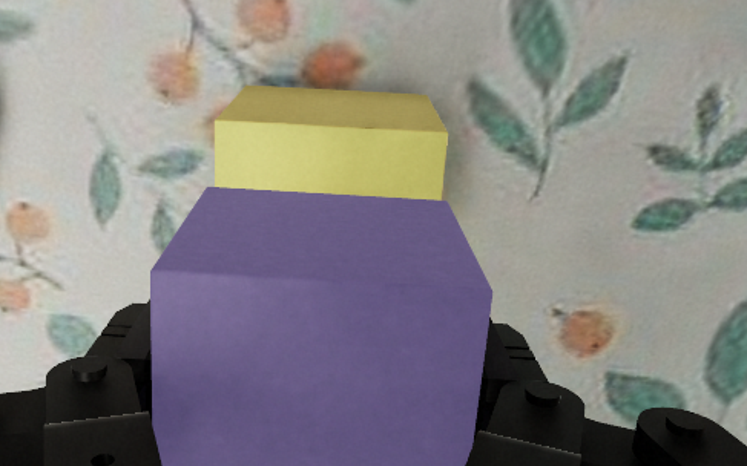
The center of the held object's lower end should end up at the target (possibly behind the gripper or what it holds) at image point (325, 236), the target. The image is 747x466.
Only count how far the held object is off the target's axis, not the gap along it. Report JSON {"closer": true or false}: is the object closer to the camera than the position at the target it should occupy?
{"closer": true}
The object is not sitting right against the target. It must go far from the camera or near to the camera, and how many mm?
Far from the camera, by 10.8 mm.
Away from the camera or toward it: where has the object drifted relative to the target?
Toward it
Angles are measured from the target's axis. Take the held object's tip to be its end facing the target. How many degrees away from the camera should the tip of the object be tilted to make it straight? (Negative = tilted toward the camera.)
-2°
